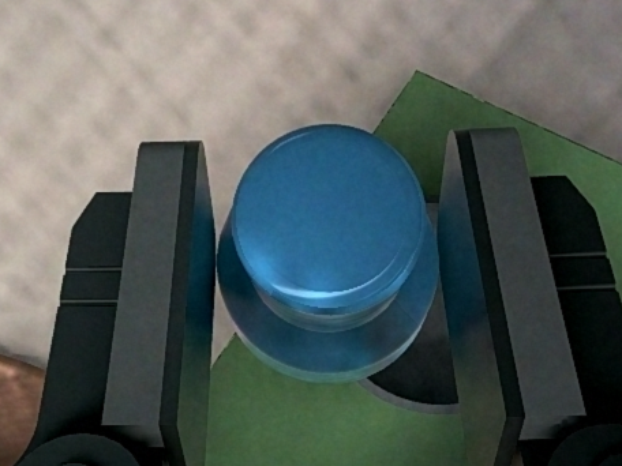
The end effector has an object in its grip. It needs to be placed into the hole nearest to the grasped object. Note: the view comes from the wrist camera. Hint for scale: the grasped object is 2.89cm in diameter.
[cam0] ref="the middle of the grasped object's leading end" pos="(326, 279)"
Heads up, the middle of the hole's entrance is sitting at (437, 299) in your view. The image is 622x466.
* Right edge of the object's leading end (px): (430, 270)
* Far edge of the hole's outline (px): (424, 203)
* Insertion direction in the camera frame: [0.18, 0.41, 0.89]
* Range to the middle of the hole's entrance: 15.5 cm

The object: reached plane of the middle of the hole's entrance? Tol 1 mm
No
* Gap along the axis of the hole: 13.1 mm
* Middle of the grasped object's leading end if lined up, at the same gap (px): (438, 265)
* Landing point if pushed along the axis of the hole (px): (333, 311)

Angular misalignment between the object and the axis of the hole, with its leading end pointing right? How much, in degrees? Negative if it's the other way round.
-4

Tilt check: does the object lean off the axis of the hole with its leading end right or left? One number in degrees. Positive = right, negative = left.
-4

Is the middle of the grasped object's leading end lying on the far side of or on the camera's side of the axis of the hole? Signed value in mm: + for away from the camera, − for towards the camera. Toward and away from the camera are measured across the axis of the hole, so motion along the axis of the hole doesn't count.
-0.4

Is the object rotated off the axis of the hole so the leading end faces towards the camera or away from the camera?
Away

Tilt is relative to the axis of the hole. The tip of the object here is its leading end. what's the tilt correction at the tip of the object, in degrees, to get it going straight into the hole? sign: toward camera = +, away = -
+15°
